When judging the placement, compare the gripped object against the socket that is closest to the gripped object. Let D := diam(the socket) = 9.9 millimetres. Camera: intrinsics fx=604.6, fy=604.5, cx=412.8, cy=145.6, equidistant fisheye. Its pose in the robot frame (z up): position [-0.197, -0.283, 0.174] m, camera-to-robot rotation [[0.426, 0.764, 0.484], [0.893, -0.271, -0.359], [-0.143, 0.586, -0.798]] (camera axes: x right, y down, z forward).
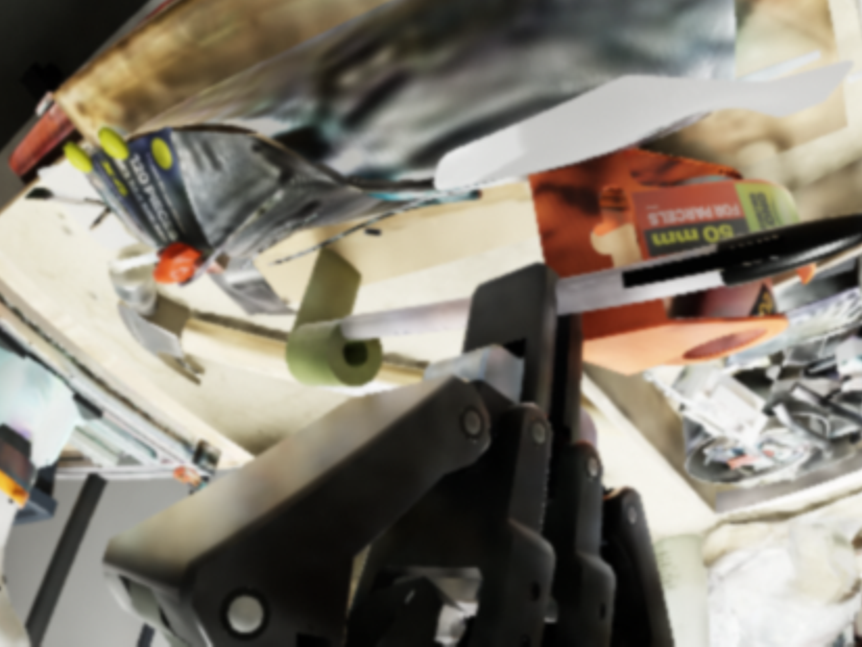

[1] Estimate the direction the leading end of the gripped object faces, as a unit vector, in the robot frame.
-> [0.27, -0.92, -0.28]
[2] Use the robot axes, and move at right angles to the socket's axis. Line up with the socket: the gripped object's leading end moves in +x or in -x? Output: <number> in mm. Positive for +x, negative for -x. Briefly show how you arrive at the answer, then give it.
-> Move down in the image ≈ 8.4 mm, along [0.62, -0.05, 0.78]
Move away from the camera ≈ 1.8 mm, along [0.73, 0.40, -0.56]
x: 8.4 × 0.62 + 1.8 × 0.73 = 6.5 mm
Answer: 6.5
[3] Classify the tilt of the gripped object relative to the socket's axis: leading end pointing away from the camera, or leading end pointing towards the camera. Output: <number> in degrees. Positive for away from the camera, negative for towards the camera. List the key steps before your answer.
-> If it were straight, the gripped object would be seen about 35° from end-on
It's seen about 36° from end-on
Its rear end leans 36 - 35 = 1° away from the camera, so its leading end points towards the camera
Answer: -1
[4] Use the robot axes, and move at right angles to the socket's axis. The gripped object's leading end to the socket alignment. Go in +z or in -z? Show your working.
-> Move down in the image ≈ 8.4 mm, along [0.62, -0.05, 0.78]
Move away from the camera ≈ 1.8 mm, along [0.73, 0.40, -0.56]
z: 8.4 × 0.78 + 1.8 × -0.56 = 5.5 mm
Answer: +z
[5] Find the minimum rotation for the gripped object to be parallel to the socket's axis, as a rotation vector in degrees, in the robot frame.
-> [0, 0, 1]
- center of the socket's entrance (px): (355, 352)
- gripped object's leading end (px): (350, 327)
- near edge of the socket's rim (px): (343, 354)
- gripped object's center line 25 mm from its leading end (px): (400, 321)
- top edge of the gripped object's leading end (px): (349, 315)
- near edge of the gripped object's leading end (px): (340, 328)
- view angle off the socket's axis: 36°
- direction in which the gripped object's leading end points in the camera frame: [-0.67, 0.30, 0.68]
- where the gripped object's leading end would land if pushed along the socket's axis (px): (348, 327)
